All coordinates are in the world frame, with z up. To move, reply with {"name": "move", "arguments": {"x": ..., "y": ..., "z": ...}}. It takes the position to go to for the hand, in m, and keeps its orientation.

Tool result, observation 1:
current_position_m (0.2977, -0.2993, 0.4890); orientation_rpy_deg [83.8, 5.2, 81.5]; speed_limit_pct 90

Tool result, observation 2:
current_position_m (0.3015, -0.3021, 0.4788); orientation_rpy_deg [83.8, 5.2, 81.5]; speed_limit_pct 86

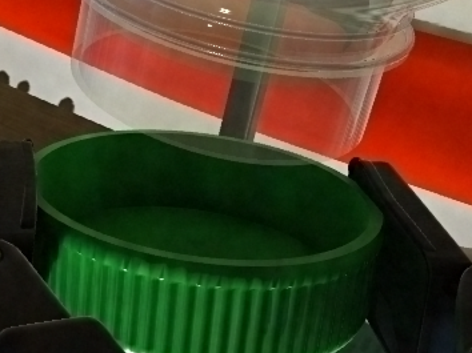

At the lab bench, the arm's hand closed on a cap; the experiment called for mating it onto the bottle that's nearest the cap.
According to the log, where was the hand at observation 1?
(0.2977, -0.2993, 0.4890)
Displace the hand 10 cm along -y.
{"name": "move", "arguments": {"x": 0.3015, "y": -0.4021, "z": 0.4788}}
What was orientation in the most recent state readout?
[83.8, 5.2, 81.5]
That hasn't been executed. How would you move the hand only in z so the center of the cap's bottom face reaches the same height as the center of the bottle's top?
{"name": "move", "arguments": {"x": 0.3015, "y": -0.3021, "z": 0.4649}}
